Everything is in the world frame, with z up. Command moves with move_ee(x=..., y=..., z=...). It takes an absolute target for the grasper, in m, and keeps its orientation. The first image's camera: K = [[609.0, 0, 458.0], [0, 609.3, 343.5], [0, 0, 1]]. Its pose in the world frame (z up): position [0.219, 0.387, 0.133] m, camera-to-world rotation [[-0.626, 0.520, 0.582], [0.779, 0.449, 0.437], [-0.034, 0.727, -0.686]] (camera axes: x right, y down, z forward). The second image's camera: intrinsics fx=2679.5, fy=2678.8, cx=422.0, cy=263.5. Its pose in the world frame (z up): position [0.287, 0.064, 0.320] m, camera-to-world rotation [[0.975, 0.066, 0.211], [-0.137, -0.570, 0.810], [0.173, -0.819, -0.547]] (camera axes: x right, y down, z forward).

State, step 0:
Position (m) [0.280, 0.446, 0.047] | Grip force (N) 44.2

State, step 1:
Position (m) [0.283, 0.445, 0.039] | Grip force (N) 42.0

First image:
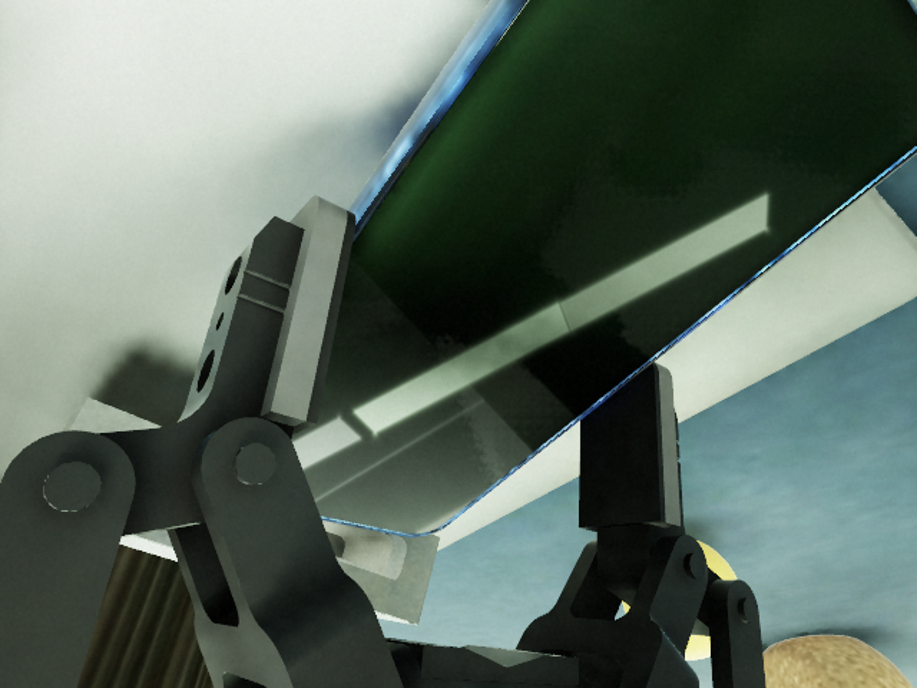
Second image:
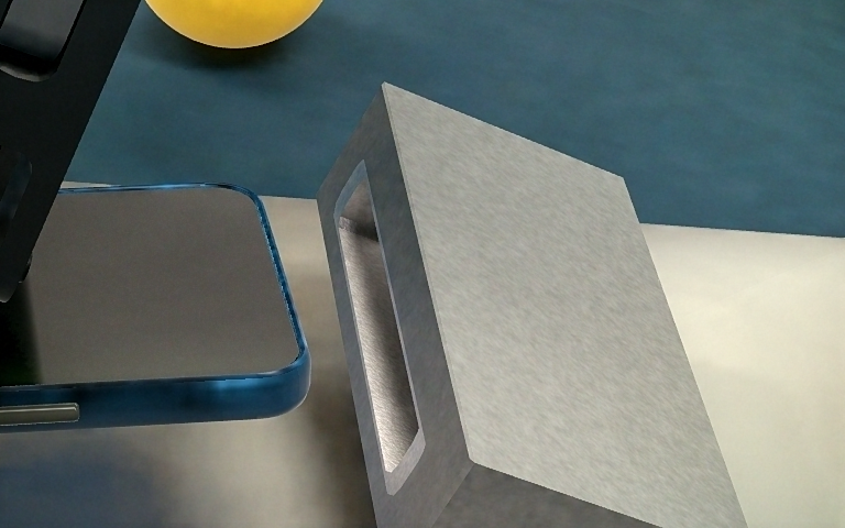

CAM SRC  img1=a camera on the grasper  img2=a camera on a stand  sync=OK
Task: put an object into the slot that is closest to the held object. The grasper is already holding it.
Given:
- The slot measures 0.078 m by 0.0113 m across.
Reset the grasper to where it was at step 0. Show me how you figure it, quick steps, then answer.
Now at [0.283, 0.445, 0.039]
Move by [-0.003, 0.001, 0.008]
x: 0.283 - 0.003 = 0.280
y: 0.445 + 0.001 = 0.446
z: 0.039 + 0.008 = 0.047
Final answer: move_ee(x=0.280, y=0.446, z=0.047)
